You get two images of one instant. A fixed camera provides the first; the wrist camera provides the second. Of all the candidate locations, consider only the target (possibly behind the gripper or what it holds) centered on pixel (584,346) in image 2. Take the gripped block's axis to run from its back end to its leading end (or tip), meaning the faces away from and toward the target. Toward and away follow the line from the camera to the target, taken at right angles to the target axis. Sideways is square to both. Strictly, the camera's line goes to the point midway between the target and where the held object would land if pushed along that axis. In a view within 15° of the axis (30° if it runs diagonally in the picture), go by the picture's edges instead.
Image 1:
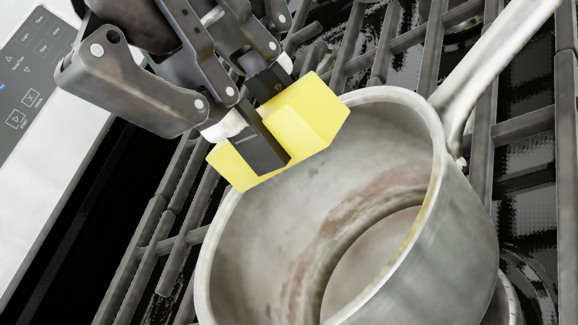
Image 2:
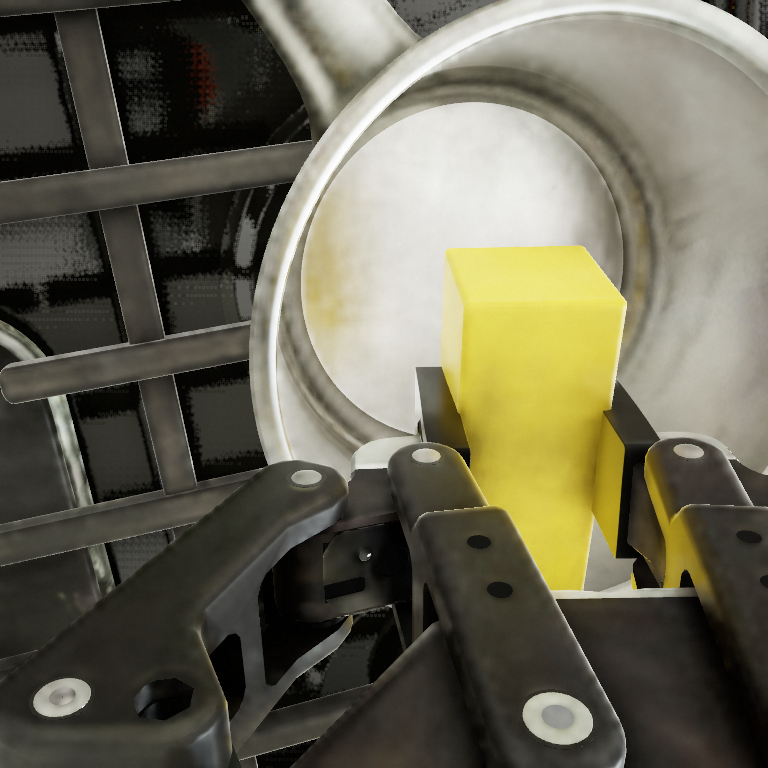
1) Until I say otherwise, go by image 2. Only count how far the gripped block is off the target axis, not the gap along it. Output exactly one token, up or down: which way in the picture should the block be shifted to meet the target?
up
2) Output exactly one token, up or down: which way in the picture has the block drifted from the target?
down
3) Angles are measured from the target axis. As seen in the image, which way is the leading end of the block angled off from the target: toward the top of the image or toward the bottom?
top
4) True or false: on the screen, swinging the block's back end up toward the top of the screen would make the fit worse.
False
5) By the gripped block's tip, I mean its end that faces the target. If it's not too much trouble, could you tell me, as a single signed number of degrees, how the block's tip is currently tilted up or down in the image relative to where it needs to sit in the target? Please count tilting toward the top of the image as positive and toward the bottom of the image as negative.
+13.9°
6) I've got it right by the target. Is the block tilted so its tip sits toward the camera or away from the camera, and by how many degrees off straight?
Tip away from the camera, 3.2°
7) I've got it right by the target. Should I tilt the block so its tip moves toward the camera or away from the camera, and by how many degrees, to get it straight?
Tip toward the camera, 3.2°
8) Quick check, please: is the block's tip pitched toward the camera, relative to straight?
No
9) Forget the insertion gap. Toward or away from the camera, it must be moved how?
Away from the camera
